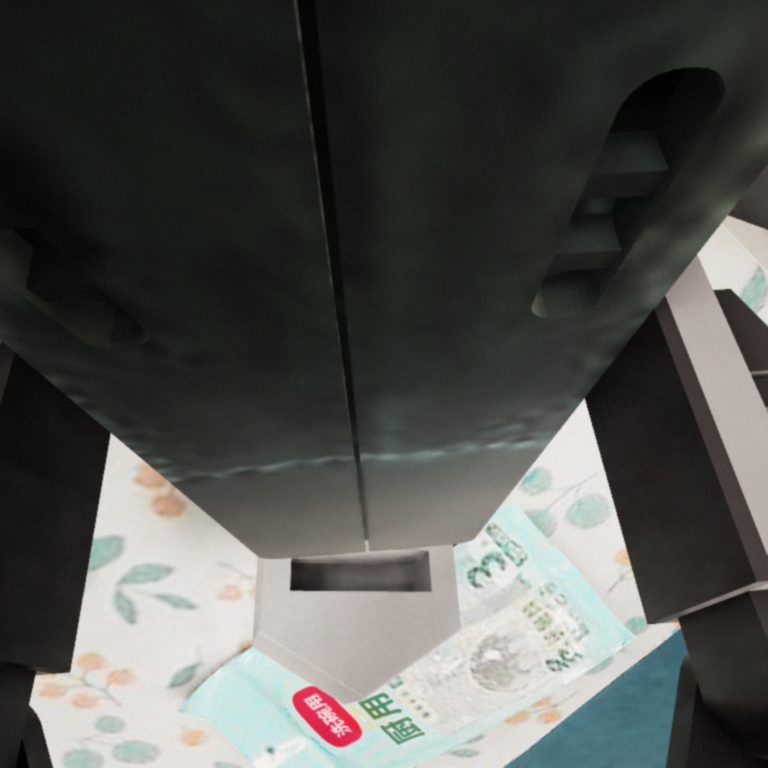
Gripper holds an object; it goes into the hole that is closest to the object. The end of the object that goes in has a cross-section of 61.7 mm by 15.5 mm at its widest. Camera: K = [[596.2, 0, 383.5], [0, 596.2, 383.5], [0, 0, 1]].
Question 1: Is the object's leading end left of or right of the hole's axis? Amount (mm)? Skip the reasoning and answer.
19.5 mm left
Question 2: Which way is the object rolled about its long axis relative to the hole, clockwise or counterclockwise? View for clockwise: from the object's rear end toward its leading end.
Counterclockwise
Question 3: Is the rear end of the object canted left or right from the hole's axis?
Left
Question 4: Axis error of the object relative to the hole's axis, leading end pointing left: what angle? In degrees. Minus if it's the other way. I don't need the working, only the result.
-13
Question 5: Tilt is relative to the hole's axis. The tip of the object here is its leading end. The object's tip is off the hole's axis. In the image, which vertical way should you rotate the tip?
Down
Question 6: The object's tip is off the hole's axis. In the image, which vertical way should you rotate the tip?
Down
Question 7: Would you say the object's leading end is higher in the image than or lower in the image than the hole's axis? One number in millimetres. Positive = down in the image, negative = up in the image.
11.5
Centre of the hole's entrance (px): [362, 569]
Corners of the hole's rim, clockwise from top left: [291, 547], [428, 550], [431, 591], [289, 590]
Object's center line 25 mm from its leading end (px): [363, 505]
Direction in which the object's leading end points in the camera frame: [-0.01, 0.42, 0.91]
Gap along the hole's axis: 101.3 mm
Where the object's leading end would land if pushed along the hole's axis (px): [318, 593]
